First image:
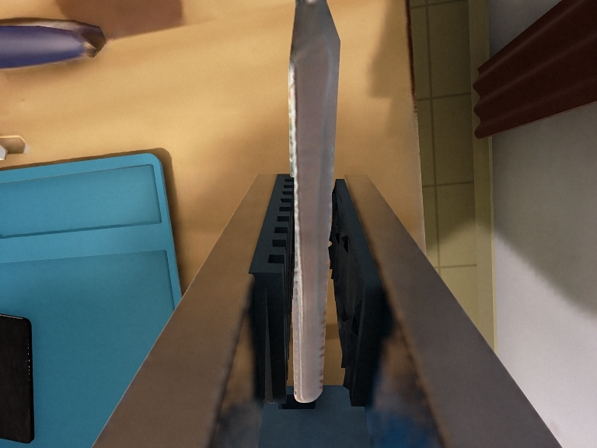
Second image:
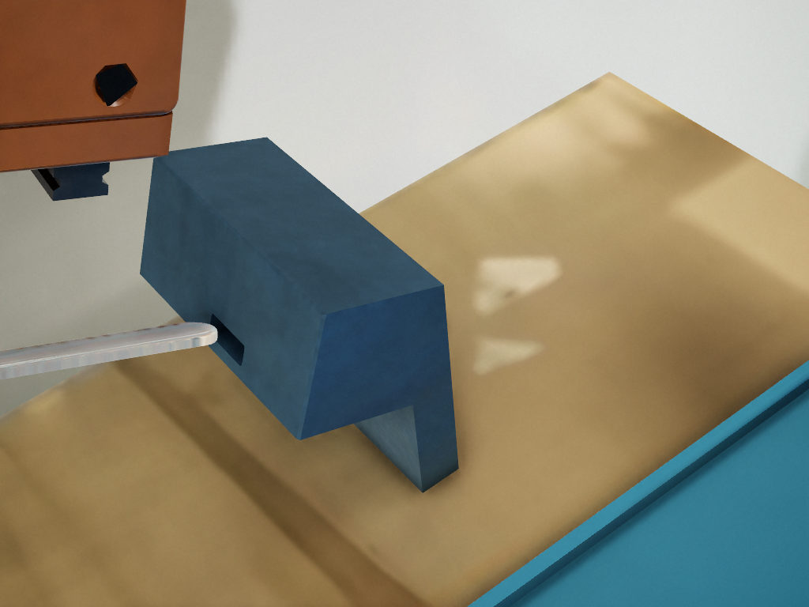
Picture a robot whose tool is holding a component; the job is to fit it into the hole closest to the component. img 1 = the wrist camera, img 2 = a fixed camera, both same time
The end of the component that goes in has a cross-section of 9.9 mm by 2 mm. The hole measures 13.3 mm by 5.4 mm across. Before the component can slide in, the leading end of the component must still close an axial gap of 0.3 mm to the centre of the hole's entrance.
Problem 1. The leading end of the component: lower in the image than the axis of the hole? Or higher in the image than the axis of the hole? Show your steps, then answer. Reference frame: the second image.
Leading end at (215, 331), hole at (226, 339)
Gap along the axis ≈ 0.3 mm
Pushed straight in, it lands at (217, 330)
Its miss has a component of 10.8 px up in the image
Scale that way ≈ 4.69 px/mm
Offset = 10.8 / 4.69 = 2.3 mm
Answer: Higher

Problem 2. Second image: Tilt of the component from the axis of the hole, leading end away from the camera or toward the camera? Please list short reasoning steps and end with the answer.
Leading end at (215, 331)
30 mm back along its center line: (80, 352)
If it were straight, that would be at (88, 362)
The difference has a component of 6.4 px away from the camera
At about 2.06 px/mm, that's 6.4 / 2.06 = 3.1 mm
Its tail end leans asin(3.1 / 30) = 6° that way, so its leading end points toward the camera
Answer: Toward

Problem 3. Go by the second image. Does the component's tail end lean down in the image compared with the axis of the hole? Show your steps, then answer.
Leading end at (215, 331)
30 mm back along its center line: (80, 352)
If it were straight, that would be at (88, 362)
The difference has a component of 11.0 px up in the image
At about 4.96 px/mm, that's 11.0 / 4.96 = 2.2 mm
Its tail end leans asin(2.2 / 30) = 4° that way, so its leading end points down in the image
Answer: No

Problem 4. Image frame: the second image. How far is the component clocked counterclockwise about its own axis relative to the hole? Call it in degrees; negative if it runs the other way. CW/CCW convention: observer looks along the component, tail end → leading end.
14

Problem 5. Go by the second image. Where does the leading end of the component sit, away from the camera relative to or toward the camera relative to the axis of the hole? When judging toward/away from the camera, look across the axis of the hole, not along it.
Away

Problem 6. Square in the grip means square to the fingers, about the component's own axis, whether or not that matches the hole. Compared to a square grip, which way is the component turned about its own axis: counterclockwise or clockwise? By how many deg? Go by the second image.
Counterclockwise, 12°

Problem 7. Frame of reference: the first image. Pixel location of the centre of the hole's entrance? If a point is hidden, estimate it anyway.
(296, 401)

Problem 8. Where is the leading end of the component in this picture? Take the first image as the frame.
(307, 400)

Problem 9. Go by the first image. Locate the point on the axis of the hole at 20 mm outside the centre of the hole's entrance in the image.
(288, 363)

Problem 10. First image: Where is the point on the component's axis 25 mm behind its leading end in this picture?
(307, 350)

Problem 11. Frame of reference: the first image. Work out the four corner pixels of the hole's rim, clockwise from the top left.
(279, 394), (315, 394), (315, 409), (277, 409)

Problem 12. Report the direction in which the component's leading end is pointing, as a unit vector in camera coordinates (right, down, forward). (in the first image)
[0.00, 0.89, 0.45]

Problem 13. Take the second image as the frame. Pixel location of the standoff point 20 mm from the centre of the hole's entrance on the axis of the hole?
(142, 360)

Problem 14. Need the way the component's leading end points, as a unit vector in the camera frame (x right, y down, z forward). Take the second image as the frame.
[0.84, -0.14, 0.52]

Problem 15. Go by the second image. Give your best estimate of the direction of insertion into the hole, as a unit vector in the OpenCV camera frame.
[0.77, -0.20, 0.60]

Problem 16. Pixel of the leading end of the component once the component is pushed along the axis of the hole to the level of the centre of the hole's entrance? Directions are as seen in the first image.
(307, 401)

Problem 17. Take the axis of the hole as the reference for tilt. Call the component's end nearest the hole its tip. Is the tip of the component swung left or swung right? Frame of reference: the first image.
It's swung left.

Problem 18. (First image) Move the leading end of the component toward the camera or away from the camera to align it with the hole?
Away

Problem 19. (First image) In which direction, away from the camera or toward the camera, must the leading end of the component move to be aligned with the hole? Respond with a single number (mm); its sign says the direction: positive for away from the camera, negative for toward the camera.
0.8
